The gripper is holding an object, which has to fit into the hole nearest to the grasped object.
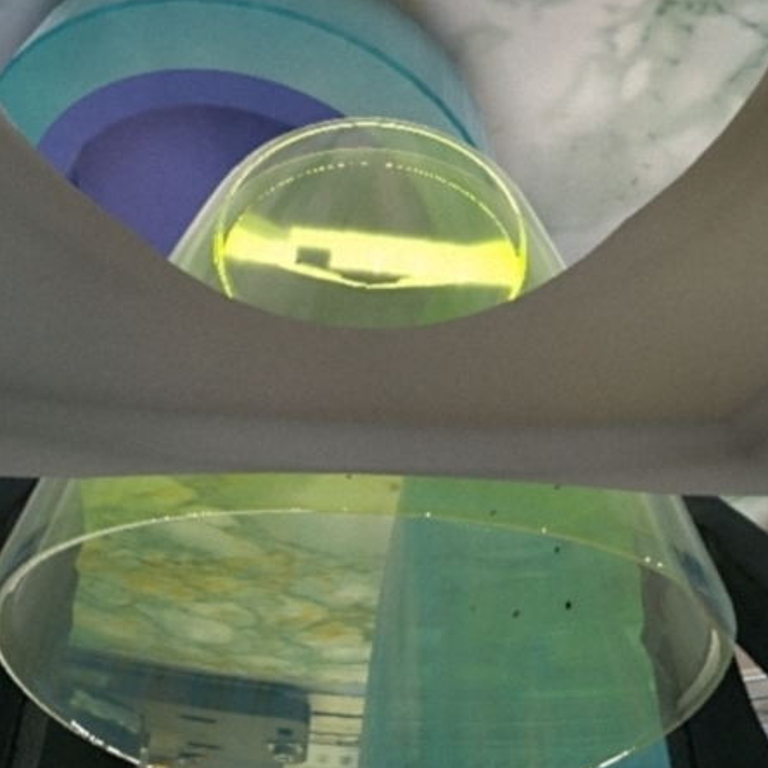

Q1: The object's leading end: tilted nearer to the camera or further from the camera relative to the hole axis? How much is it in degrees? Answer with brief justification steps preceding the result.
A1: If it were straight, the object would be seen about 41° from end-on
It's seen about 36° from end-on
Its back end leans 41 - 36 = 5° nearer to the camera, so its leading end points further from the camera
=> Further, 5°

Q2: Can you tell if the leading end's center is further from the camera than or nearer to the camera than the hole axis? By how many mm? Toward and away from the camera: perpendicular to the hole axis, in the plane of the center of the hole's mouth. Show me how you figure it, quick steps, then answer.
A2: Leading end at (370, 260), hole at (221, 257)
Gap along the axis ≈ 4.4 mm
Pushed straight in, it lands at (371, 243)
Its miss has a component of 40.5 px nearer to the camera
Scale that way ≈ 4.37 px/mm
Offset = 40.5 / 4.37 = 9.3 mm
=> Nearer, 9.3 mm

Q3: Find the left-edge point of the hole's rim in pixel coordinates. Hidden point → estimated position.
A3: (53, 219)

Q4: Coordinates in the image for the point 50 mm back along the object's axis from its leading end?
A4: (360, 498)

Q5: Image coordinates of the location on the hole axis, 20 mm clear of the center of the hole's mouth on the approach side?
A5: (200, 338)

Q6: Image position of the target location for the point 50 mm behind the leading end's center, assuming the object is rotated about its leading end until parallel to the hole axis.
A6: (357, 516)
